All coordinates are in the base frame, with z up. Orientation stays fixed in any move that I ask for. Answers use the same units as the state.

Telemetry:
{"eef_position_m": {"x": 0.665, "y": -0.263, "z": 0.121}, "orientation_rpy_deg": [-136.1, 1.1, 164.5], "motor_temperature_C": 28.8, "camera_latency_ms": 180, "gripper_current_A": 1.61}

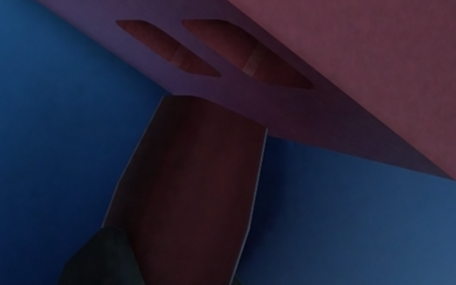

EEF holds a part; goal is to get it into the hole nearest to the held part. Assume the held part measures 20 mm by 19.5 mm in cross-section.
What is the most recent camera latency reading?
180 ms
